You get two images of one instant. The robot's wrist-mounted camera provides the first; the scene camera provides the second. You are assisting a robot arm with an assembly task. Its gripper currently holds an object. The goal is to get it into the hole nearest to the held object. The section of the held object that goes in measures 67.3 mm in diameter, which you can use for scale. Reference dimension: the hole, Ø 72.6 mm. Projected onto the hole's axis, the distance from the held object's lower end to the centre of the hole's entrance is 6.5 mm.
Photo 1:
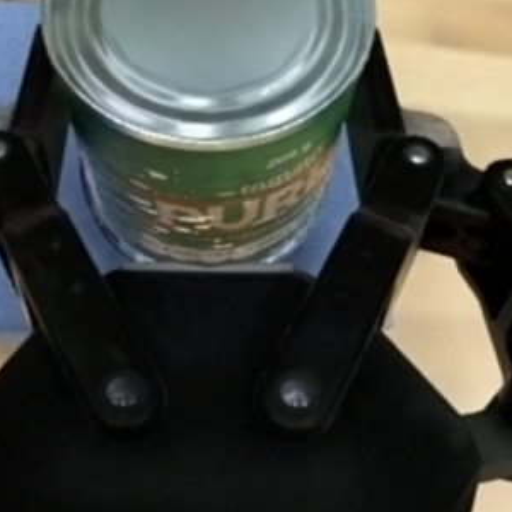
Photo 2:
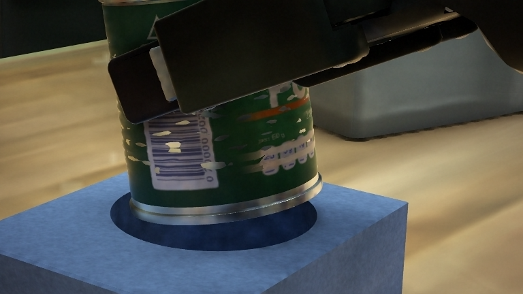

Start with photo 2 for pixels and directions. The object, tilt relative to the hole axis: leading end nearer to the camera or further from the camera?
nearer

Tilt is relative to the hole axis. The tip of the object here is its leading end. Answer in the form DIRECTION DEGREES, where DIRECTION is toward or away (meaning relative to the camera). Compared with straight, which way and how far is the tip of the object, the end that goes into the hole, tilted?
toward 5

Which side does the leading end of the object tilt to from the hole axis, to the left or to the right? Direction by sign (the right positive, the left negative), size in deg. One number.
8

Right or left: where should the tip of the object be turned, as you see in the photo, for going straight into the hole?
left

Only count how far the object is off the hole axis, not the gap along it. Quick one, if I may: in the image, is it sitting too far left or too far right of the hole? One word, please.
right

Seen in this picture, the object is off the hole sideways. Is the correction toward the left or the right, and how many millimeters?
Toward the left, 4.3 mm

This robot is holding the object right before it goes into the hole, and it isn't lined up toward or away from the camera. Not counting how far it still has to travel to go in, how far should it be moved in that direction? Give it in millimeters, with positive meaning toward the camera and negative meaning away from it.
-2.3 mm

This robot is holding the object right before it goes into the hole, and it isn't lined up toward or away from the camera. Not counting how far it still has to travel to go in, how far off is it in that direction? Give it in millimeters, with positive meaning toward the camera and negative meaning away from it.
+2.3 mm
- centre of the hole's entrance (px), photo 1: (204, 158)
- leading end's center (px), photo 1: (207, 168)
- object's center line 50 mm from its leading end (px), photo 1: (208, 67)
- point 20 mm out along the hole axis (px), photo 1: (205, 135)
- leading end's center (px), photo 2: (226, 196)
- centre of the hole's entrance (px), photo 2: (214, 211)
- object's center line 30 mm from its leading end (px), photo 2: (215, 112)
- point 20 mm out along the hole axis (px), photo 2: (215, 157)
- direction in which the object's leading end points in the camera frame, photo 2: [0.12, 0.97, 0.21]
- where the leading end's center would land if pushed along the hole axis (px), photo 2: (226, 213)
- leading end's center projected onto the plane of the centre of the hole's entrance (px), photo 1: (206, 175)

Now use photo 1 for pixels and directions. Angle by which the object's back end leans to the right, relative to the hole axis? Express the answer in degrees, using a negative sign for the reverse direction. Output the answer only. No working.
-1

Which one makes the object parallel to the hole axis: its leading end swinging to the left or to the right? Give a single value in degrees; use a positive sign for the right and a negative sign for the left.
-1
